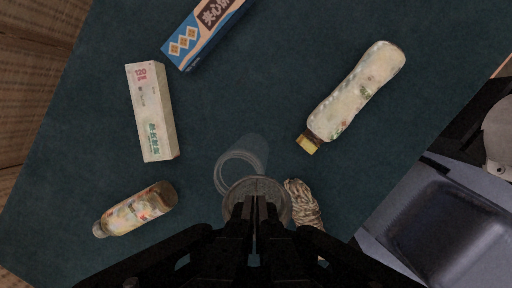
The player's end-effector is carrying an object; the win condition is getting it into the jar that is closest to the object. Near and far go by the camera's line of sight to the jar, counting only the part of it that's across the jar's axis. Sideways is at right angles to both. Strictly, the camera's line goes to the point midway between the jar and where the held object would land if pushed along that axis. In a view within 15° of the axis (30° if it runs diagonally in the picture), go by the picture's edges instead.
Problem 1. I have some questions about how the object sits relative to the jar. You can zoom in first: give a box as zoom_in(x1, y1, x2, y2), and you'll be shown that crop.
zoom_in(200, 60, 380, 240)
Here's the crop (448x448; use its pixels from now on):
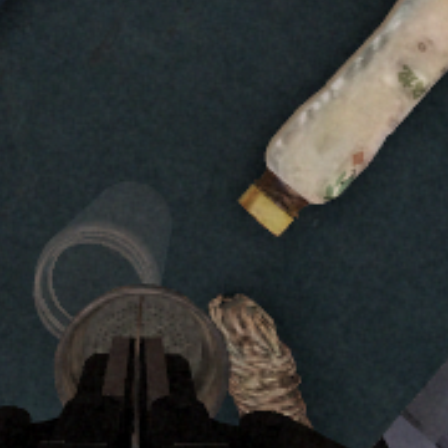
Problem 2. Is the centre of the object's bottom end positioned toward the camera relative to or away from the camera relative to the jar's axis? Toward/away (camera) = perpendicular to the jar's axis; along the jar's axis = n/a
toward
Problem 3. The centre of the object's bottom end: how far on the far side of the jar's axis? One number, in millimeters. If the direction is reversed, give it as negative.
-27.6
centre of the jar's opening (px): (90, 295)
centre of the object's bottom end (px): (142, 349)
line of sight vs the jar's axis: 21 degrees
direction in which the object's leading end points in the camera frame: [0.00, -0.20, 0.98]
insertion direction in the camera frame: [0.09, -0.18, 0.98]
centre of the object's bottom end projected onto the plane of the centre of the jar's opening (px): (159, 265)
